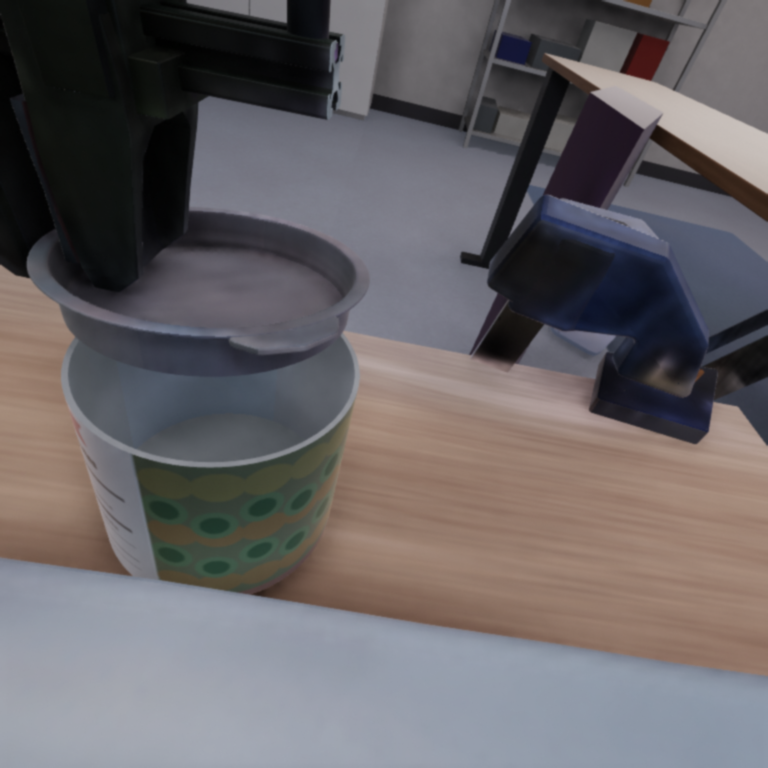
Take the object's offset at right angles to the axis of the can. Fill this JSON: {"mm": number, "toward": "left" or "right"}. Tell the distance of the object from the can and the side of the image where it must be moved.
{"mm": 1.3, "toward": "right"}

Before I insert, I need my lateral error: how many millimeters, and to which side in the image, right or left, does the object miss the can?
1.3 mm, left

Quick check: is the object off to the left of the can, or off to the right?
It's off to the left.

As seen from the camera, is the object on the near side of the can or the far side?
far

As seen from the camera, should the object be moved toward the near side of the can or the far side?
near

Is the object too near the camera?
No

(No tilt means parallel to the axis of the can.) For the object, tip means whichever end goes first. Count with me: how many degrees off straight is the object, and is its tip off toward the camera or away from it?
6 degrees, toward the camera.

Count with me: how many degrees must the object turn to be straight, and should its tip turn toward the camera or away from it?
6 degrees, away from the camera.

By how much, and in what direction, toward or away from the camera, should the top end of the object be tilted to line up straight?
6° toward the camera
